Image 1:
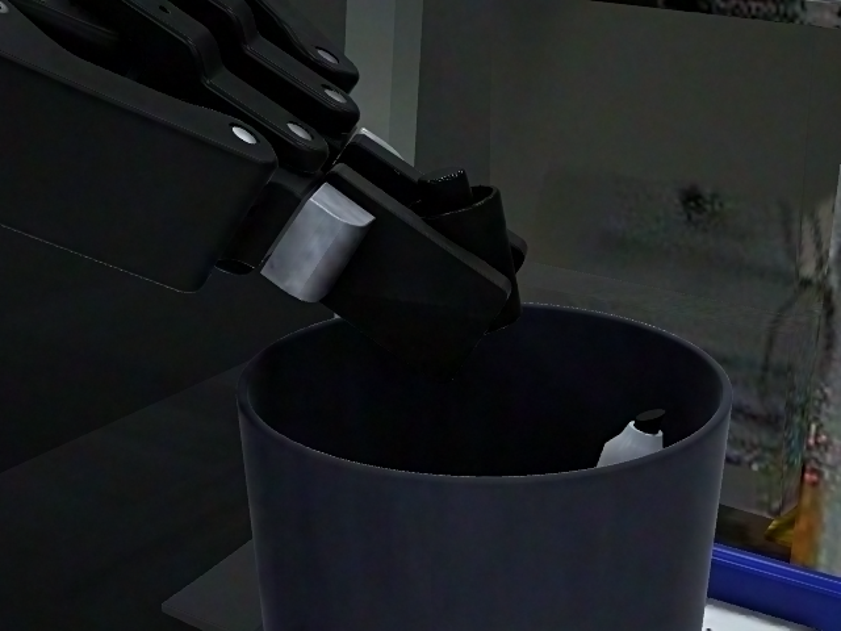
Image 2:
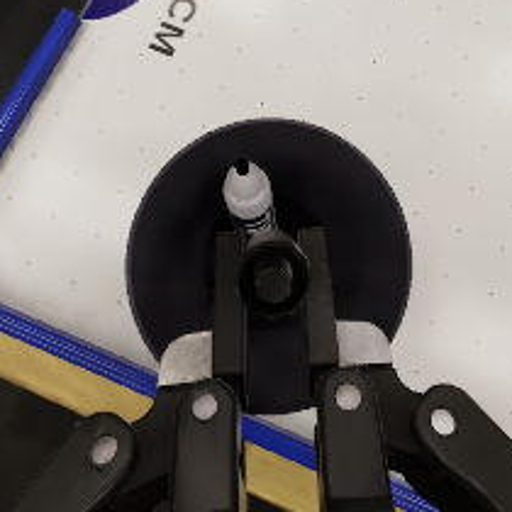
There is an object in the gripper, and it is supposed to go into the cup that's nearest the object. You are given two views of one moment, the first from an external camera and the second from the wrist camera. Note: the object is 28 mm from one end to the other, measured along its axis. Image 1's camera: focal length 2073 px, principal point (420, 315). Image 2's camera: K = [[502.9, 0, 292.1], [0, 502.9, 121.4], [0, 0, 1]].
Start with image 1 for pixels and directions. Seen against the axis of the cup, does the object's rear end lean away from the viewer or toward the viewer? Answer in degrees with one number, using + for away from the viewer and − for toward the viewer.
3
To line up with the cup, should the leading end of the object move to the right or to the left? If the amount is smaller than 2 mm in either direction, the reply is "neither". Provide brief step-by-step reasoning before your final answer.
Bottom at (479, 323), cup at (483, 380)
Gap along the axis ≈ 10.7 mm
Pushed straight in, it lands at (479, 379)
Its miss has a component of 4.5 px to the left
Scale that way ≈ 5.59 px/mm
Offset = 4.5 / 5.59 = 0.8 mm
Answer: neither
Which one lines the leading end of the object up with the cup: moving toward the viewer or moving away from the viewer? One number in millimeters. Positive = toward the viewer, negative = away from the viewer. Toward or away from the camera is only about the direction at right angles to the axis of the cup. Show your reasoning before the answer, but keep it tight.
Bottom at (479, 323), cup at (483, 380)
Gap along the axis ≈ 10.7 mm
Pushed straight in, it lands at (479, 379)
Its miss has a component of 0.5 px away from the viewer
Scale that way ≈ 2.01 px/mm
Offset = 0.5 / 2.01 = 0.2 mm
Answer: 0.2
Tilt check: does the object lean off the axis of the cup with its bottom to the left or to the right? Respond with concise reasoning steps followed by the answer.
Bottom at (479, 323)
20 mm back along its center line: (451, 217)
If it were straight, that would be at (480, 215)
The difference has a component of 28.3 px to the left
At about 5.73 px/mm, that's 28.3 / 5.73 = 4.9 mm
Its rear end leans asin(4.9 / 20) = 14° that way, so its bottom points to the right
Answer: right
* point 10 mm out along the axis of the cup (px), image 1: (484, 327)
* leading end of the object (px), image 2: (271, 256)
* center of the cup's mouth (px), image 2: (271, 254)
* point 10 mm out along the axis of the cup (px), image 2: (271, 253)
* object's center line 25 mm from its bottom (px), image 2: (273, 281)
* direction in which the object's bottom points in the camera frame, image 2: [-0.06, 0.03, 1.00]
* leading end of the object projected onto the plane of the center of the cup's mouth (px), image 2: (270, 257)
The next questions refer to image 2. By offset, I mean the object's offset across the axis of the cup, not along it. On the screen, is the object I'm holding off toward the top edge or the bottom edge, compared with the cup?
bottom
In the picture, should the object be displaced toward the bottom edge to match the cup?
No
